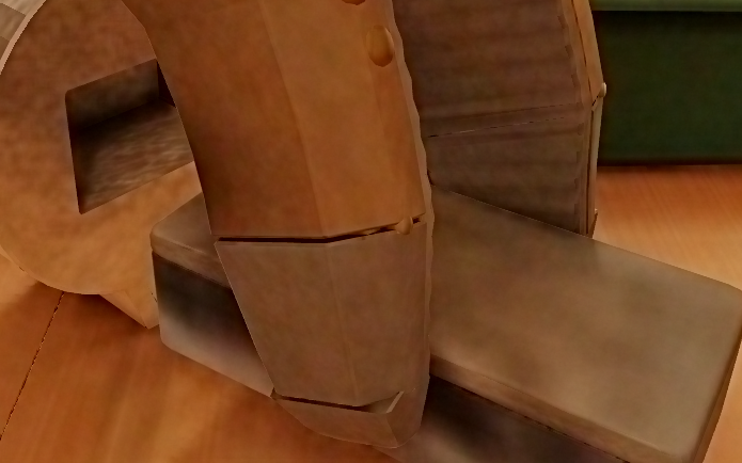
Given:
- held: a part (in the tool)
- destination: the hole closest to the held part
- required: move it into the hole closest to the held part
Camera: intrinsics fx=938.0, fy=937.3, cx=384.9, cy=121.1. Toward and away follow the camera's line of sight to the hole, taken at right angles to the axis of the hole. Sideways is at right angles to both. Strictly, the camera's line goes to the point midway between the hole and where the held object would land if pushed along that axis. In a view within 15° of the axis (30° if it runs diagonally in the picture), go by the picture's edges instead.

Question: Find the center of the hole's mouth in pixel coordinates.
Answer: (162, 117)
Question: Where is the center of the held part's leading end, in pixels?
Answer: (221, 232)
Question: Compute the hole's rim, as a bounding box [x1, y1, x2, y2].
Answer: [63, 28, 240, 215]
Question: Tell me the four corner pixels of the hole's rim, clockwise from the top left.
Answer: (63, 91), (237, 28), (240, 138), (79, 215)
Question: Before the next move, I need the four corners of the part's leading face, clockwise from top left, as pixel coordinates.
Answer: (144, 227), (279, 133), (282, 235), (157, 340)
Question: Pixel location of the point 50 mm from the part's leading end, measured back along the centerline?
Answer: (391, 301)
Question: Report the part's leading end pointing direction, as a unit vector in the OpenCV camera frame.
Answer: [-0.86, -0.27, 0.43]
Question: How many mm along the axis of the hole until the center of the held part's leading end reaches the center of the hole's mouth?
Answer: 28.5 mm
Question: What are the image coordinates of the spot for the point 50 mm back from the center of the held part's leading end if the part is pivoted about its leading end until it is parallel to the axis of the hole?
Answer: (371, 320)
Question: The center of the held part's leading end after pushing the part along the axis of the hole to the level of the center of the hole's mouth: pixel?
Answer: (149, 190)
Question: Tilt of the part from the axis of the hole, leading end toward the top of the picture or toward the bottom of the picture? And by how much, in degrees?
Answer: Down, 7°
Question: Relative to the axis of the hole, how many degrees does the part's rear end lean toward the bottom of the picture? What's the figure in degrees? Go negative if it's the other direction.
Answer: -7
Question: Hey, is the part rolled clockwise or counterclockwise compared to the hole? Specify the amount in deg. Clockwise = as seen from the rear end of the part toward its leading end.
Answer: Counterclockwise, 1°
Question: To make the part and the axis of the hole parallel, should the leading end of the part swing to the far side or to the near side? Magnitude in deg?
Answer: Far side, 6°
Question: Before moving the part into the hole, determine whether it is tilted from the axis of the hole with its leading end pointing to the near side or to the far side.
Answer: Near side
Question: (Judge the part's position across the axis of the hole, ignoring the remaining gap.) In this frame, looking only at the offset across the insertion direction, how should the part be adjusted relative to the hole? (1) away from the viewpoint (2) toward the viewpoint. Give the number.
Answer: 2
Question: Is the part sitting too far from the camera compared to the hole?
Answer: Yes
